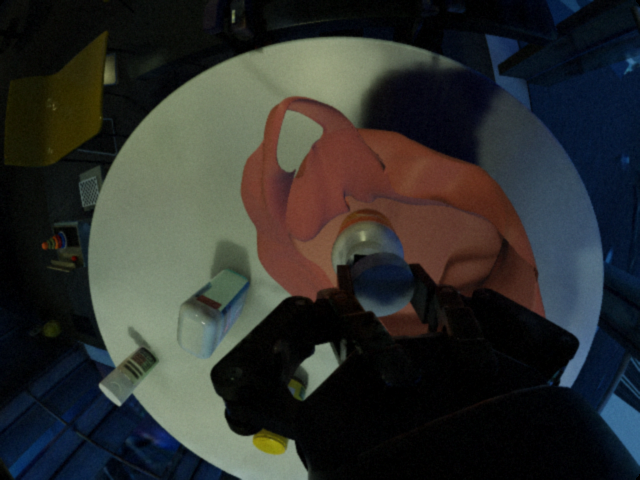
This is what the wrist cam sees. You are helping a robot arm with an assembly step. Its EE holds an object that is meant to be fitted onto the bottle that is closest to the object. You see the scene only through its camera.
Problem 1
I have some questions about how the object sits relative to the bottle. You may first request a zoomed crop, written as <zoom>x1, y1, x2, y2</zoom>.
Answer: <zoom>330, 220, 430, 320</zoom>
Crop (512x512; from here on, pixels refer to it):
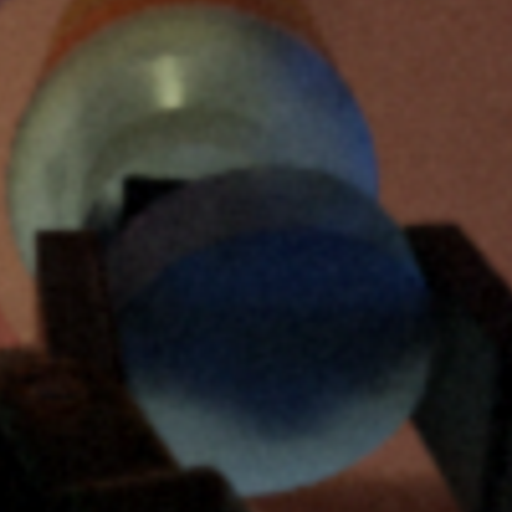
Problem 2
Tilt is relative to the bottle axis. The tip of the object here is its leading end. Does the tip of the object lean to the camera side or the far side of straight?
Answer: It leans to the camera side, by 14°.
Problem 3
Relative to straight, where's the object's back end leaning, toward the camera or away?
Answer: It's leaning away from the camera.
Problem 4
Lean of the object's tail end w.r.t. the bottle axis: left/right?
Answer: right
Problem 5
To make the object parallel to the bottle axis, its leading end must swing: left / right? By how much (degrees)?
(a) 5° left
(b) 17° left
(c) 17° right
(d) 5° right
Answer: d
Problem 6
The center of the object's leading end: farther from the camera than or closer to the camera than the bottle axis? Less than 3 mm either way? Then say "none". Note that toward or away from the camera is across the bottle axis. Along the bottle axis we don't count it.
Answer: none
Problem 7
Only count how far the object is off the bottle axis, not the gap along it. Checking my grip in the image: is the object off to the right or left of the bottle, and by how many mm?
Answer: Right, 6.4 mm
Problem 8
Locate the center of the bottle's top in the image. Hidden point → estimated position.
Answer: [195, 256]
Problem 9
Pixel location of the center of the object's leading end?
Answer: [252, 307]
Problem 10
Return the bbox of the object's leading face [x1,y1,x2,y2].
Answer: [87, 165, 412, 430]
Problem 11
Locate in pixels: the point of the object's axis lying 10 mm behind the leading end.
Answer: [267, 360]
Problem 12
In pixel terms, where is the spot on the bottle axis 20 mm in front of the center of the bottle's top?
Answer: [199, 319]
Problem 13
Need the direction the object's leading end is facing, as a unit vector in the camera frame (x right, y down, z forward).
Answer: [0.01, -0.48, 0.88]
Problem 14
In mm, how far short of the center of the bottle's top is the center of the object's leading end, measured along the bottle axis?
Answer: 20.7 mm
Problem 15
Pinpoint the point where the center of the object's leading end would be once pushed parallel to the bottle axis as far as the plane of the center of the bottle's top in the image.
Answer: [243, 243]
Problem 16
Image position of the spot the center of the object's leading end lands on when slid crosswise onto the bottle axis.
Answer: [199, 321]
